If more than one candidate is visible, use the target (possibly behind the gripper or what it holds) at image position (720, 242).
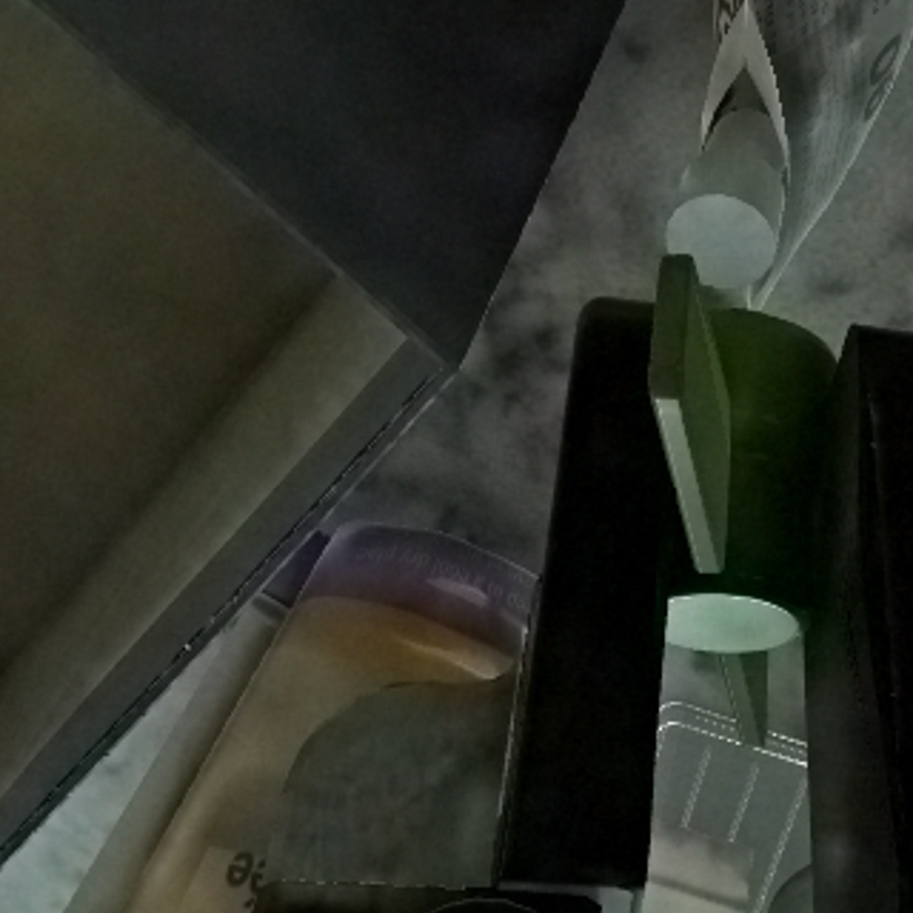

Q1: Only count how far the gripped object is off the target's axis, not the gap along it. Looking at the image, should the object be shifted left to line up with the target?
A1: Yes

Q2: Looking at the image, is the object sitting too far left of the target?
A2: No

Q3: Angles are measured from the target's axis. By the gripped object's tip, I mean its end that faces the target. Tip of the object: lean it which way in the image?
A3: Right

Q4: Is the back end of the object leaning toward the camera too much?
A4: No

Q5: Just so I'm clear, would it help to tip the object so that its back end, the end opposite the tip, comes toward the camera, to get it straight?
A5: Yes
